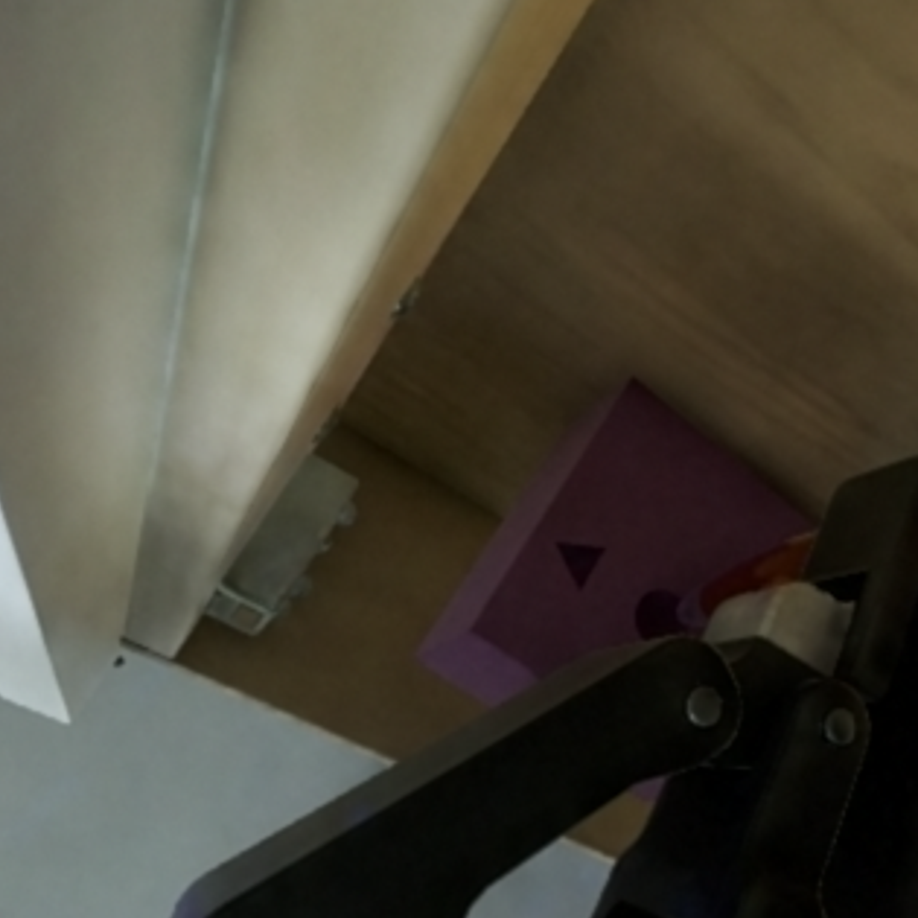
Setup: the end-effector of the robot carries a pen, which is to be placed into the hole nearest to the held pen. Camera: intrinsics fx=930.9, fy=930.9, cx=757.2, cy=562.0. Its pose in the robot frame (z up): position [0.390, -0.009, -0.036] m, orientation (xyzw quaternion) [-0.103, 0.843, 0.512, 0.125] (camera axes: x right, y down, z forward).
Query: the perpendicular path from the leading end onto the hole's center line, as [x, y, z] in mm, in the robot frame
[2.3, -1.6, 2.4]
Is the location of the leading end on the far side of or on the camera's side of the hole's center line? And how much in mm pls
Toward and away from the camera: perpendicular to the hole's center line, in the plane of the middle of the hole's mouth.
far side, 4 mm
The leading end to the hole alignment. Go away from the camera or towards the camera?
towards
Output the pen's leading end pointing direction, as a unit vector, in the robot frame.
[0.56, 0.83, 0.01]
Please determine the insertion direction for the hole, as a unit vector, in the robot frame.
[0.56, 0.83, 0.00]
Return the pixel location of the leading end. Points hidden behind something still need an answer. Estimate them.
[682, 614]
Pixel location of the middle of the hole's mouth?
[662, 619]
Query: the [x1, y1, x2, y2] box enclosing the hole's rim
[634, 589, 689, 650]
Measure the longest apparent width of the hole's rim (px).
62 px
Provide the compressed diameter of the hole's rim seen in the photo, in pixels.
54 px
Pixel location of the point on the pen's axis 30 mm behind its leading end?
[761, 588]
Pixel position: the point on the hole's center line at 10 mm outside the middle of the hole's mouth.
[685, 612]
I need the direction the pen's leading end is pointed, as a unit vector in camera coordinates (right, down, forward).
[-0.57, 0.21, 0.80]
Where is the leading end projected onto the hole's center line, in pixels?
[668, 617]
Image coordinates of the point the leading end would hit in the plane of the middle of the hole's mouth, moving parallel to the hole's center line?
[676, 616]
